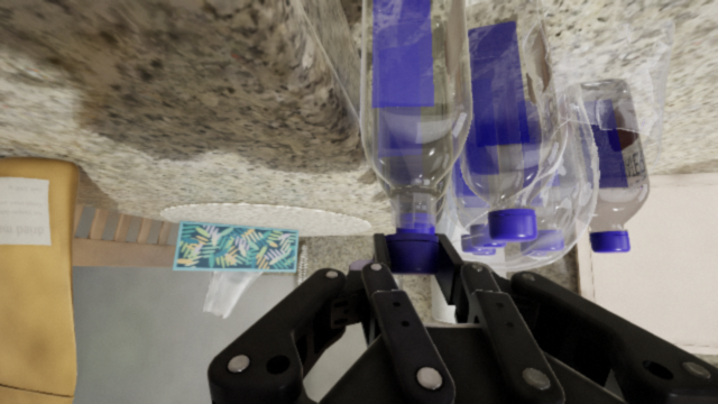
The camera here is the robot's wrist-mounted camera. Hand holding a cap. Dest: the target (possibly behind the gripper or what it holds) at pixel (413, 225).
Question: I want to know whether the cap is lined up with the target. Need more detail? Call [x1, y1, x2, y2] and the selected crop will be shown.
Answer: [340, 180, 460, 300]
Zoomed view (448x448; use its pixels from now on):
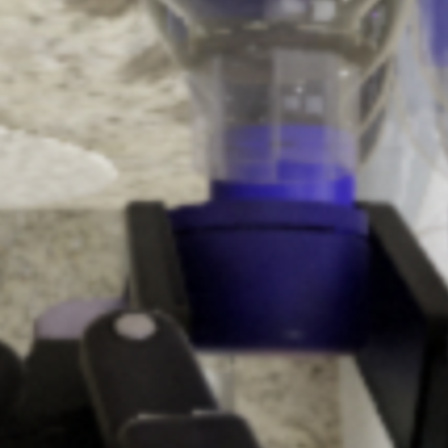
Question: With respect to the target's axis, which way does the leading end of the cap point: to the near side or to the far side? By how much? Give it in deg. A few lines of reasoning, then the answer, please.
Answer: If it were straight, the cap would be seen about 84° from end-on
It's seen about 81° from end-on
Its back end leans 84 - 81 = 3° to the near side, so its leading end points to the far side
Answer: Far side, 3°
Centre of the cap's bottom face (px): (261, 217)
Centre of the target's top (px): (275, 171)
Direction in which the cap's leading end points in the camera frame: [0.02, -0.96, 0.28]
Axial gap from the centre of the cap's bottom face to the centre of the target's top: 7.1 mm
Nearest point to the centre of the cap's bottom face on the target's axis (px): (276, 218)
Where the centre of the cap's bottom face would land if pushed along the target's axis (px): (260, 169)
